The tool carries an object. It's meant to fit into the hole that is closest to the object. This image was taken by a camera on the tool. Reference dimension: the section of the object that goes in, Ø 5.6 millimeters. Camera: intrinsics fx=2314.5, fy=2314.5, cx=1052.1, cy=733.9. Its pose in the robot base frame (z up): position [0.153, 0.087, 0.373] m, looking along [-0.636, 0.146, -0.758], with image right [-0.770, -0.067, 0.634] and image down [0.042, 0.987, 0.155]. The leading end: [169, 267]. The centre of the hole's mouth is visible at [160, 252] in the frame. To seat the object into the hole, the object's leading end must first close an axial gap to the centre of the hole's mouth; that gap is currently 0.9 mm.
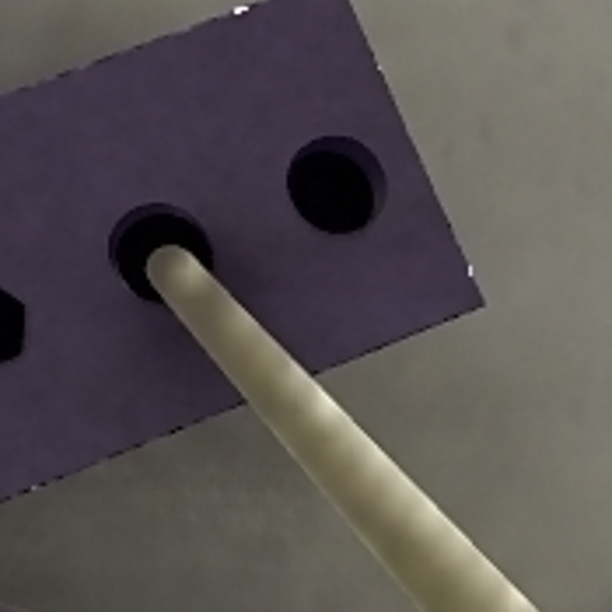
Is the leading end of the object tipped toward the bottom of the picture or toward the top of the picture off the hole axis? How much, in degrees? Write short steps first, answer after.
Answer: Leading end at [169, 267]
50 mm back along its center line: [270, 380]
If it were straight, that would be at [160, 252]
The difference has a component of 127.7 px toward the bottom of the picture
At about 10.86 px/mm, that's 127.7 / 10.86 = 11.8 mm
Its rear end leans asin(11.8 / 50) = 14° that way, so its leading end points toward the top of the picture
Answer: Up, 14°
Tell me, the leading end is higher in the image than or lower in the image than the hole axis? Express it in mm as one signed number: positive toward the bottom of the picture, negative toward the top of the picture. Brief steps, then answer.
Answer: Leading end at [169, 267], hole at [160, 252]
Gap along the axis ≈ 0.9 mm
Pushed straight in, it lands at [169, 267]
Its miss has a component of 14.3 px toward the bottom of the picture
Scale that way ≈ 9.09 px/mm
Offset = 14.3 / 9.09 = 1.6 mm
Answer: 1.6
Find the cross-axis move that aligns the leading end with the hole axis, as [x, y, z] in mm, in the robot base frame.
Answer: [0.9, -1.5, -0.3]
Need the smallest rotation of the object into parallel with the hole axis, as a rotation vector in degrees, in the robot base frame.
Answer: [12, 11, -4]
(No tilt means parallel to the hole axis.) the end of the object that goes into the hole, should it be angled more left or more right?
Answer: right
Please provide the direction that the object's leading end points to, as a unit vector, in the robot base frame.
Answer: [-0.14, -0.22, -0.97]
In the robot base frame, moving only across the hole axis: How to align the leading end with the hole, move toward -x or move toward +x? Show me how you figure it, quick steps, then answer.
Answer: Move to the right ≈ -0.8 mm, along [-0.94, -0.07, 0.34]
Move toward the bottom of the picture ≈ -1.6 mm, along [-0.07, 1.00, 0.02]
x: -0.8 × -0.94 + -1.6 × -0.07 = 0.9 mm
Answer: +x
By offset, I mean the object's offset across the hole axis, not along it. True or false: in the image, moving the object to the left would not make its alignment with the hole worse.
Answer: True
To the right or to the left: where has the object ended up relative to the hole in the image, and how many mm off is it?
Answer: To the right, 0.8 mm
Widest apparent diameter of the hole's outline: 108 px
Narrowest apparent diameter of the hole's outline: 97 px
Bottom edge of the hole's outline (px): [164, 303]
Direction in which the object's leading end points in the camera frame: [-0.49, -0.37, 0.79]
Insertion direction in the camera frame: [-0.34, -0.16, 0.93]
